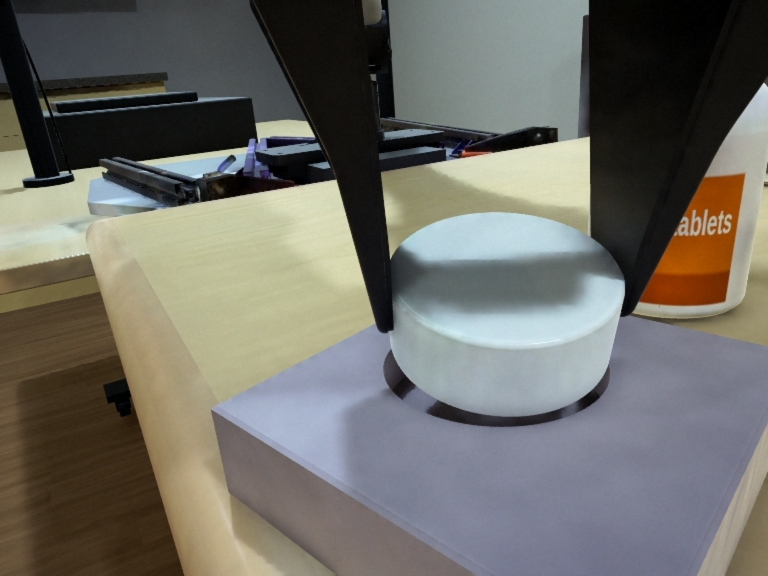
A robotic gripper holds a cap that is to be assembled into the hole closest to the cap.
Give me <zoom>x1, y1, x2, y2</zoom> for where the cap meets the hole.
<zoom>310, 120, 750, 560</zoom>
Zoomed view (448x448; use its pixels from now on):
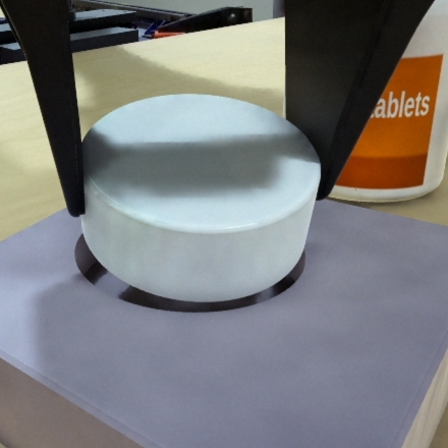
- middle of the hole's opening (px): (185, 246)
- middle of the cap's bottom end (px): (189, 218)
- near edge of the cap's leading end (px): (188, 302)
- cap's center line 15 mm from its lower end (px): (195, 158)
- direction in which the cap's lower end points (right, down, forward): [0.05, 0.80, 0.59]
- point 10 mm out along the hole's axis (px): (185, 202)
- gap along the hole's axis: 7 mm
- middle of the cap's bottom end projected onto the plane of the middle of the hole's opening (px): (190, 246)
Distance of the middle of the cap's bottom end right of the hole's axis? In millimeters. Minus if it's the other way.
1
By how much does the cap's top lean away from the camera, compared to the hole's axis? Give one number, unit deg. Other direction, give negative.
-15
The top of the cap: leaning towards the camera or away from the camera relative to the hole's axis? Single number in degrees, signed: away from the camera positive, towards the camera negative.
-15
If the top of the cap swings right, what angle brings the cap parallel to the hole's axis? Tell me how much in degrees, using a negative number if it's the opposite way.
-4
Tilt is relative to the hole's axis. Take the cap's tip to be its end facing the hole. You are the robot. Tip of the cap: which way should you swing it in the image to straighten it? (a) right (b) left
a
